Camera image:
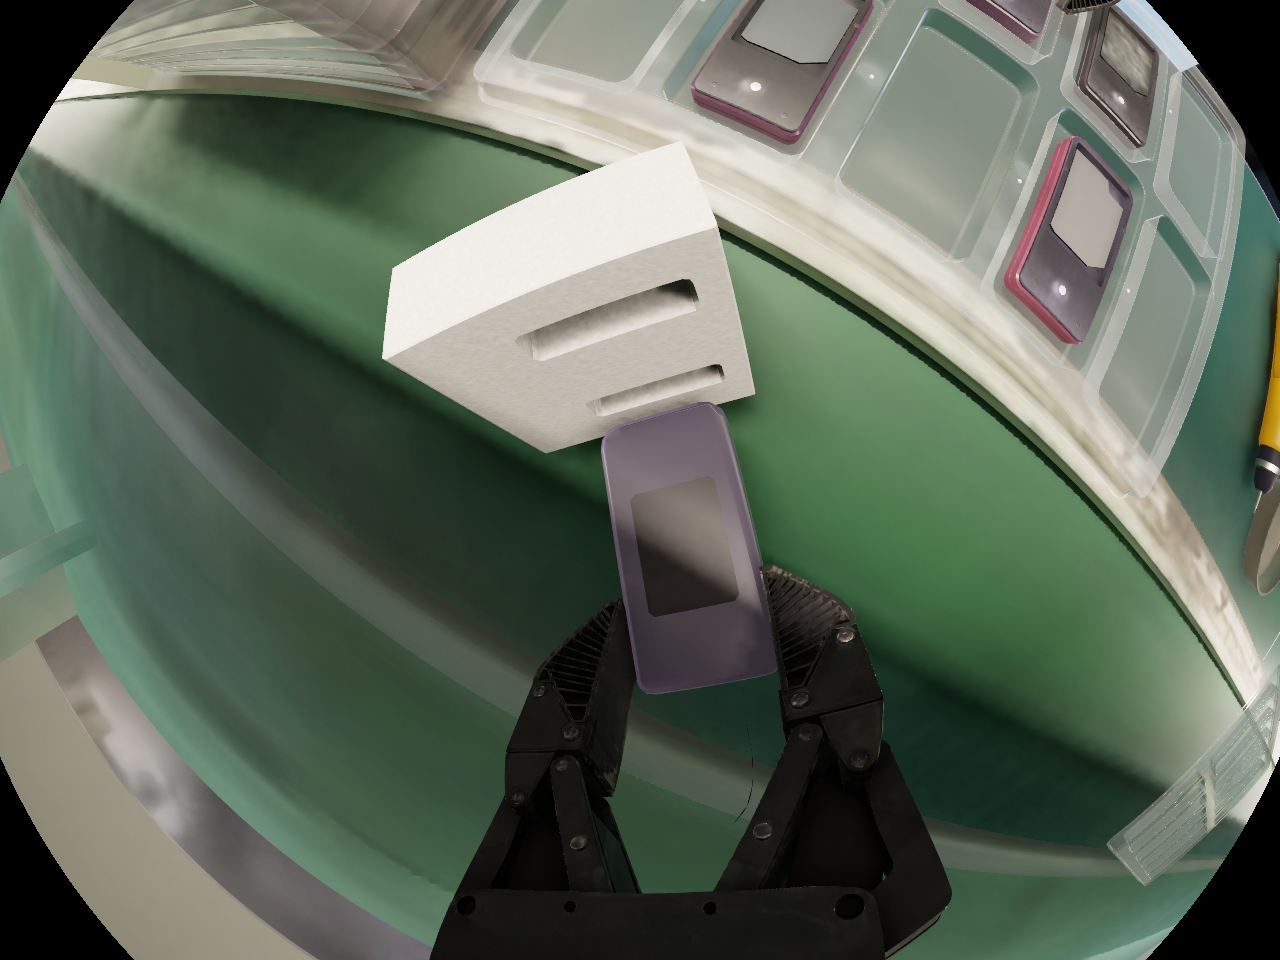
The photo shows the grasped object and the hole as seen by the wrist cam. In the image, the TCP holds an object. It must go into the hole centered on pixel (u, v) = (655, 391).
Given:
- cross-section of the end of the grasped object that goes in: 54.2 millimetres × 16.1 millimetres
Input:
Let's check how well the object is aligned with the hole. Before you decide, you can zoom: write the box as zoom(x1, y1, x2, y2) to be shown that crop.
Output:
zoom(410, 290, 960, 840)
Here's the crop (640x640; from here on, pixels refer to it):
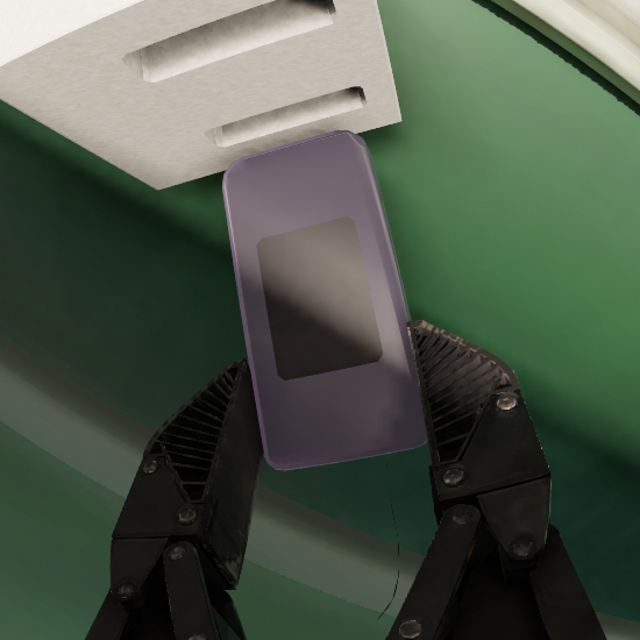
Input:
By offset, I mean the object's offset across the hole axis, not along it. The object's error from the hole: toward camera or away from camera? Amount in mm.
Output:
Away from camera, 20.2 mm.
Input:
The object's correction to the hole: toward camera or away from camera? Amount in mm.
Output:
Toward camera, 20.2 mm.
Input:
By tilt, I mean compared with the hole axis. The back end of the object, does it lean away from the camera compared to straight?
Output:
No
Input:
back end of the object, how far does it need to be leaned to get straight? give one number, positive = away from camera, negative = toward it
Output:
+4°
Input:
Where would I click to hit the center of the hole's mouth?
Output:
(285, 118)
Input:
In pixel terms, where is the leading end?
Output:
(292, 150)
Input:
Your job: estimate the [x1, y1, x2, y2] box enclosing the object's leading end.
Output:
[232, 126, 352, 171]
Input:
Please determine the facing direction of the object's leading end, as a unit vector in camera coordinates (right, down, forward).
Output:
[-0.16, -0.93, 0.34]
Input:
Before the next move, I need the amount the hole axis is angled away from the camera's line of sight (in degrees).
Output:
64°
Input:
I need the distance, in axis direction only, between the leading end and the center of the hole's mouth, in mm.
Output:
3.5 mm
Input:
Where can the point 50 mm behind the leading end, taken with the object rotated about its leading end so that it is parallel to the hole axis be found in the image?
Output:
(319, 283)
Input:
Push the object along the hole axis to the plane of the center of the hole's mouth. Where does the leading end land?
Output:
(290, 141)
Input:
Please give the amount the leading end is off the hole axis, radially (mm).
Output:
20.2 mm
